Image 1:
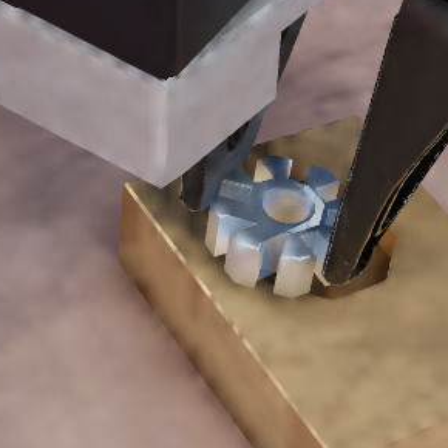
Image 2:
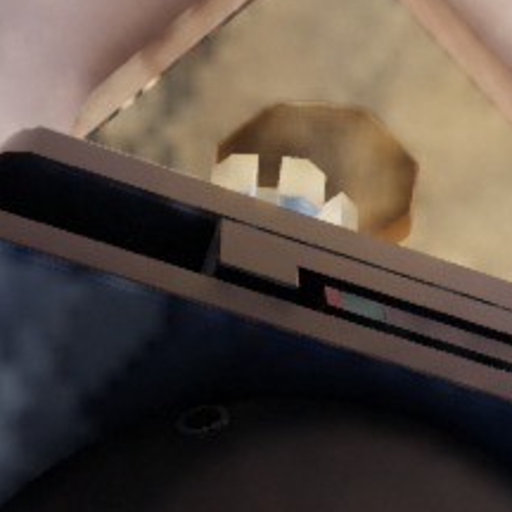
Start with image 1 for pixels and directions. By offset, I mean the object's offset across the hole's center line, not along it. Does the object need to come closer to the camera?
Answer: No.

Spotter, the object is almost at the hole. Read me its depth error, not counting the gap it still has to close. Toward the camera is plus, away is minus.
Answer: +6.5 mm

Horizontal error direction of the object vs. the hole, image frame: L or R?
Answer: L

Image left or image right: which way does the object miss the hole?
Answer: Image left
